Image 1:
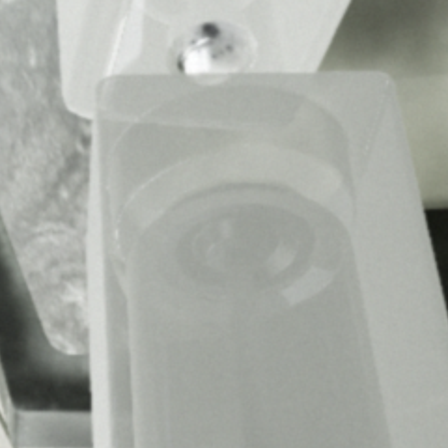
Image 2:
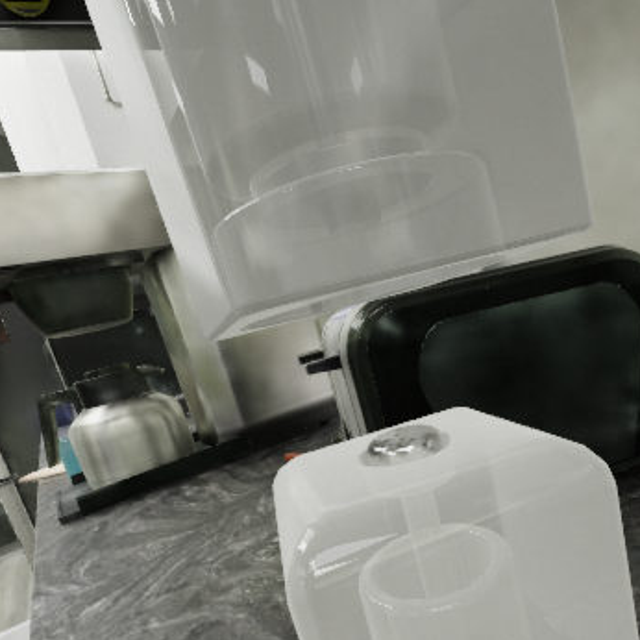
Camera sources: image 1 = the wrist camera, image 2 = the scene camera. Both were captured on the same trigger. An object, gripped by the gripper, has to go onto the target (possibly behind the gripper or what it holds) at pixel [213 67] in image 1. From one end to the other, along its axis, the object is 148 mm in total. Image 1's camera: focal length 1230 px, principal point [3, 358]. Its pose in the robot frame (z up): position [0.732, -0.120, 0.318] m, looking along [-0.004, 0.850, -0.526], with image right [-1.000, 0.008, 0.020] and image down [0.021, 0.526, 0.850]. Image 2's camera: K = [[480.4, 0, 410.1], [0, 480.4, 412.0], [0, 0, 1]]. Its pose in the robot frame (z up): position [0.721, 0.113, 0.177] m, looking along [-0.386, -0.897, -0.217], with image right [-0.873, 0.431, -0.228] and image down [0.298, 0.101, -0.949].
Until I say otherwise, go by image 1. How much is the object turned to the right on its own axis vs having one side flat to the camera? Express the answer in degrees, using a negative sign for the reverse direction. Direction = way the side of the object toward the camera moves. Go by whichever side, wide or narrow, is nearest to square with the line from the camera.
12
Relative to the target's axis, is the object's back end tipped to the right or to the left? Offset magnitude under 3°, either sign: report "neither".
neither
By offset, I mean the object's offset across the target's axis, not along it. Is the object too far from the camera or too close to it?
Too far from the camera, by 2.3 mm.
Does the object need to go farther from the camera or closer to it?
Closer to the camera, by 2.3 mm.
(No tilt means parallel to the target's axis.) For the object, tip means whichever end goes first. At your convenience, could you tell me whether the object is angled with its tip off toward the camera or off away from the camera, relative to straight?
Away
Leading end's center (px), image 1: [226, 171]
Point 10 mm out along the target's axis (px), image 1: [219, 108]
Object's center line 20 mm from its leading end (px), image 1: [237, 263]
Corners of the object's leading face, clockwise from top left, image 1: [94, 71], [397, 67], [336, 254], [85, 256]
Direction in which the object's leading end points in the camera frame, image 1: [0.01, -0.84, 0.55]
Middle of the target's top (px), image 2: [401, 430]
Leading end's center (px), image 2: [374, 294]
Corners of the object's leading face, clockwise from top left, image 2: [206, 344], [237, 315], [607, 225], [430, 285]
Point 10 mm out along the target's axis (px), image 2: [386, 372]
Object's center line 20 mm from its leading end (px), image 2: [335, 155]
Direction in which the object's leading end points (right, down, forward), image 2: [0.26, 0.94, 0.21]
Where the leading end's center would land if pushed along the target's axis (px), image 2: [408, 432]
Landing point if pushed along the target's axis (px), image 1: [212, 76]
